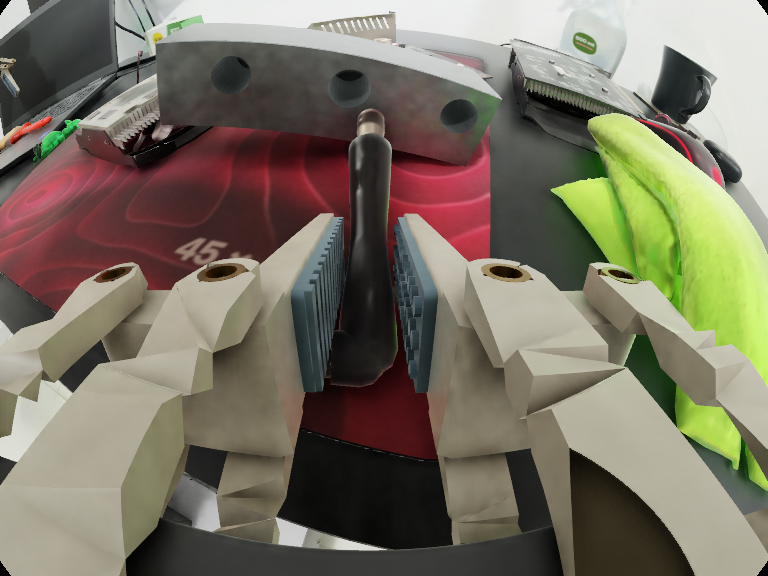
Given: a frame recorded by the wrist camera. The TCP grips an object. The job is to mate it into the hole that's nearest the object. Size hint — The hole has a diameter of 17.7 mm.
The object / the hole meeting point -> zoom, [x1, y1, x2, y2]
[280, 20, 490, 230]
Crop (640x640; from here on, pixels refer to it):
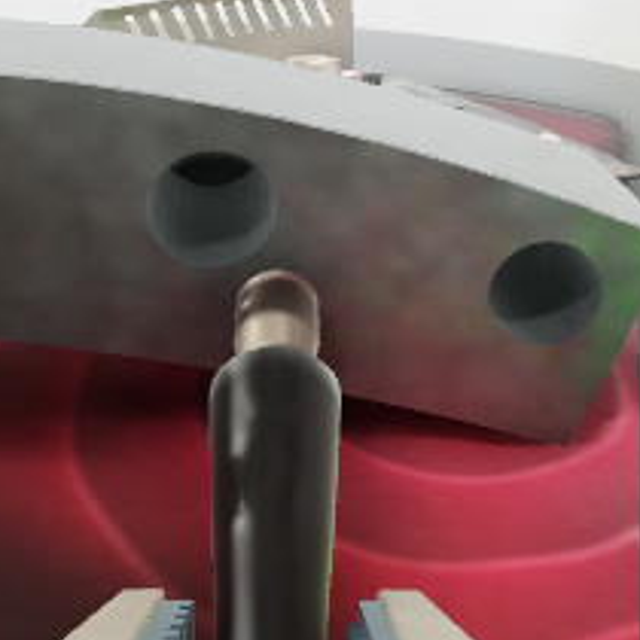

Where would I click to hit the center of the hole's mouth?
(211, 210)

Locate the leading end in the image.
(277, 296)

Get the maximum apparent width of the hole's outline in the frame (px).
132 px

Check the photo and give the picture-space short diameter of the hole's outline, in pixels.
115 px

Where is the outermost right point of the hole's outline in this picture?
(277, 205)

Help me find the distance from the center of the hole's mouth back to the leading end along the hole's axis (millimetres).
2.7 mm

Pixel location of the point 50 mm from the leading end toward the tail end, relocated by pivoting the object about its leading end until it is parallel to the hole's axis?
(304, 501)

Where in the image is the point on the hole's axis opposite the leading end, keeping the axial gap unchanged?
(211, 217)

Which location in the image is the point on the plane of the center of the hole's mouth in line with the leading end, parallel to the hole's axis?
(276, 288)

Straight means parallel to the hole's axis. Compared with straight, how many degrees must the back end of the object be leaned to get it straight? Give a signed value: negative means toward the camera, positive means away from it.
-8°

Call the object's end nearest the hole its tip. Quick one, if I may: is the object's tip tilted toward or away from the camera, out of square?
Toward

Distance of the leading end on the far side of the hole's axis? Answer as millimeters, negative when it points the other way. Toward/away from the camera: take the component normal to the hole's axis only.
13.0

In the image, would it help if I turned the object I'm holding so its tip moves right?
No

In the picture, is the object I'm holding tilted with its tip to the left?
No

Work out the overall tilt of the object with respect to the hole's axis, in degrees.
9°
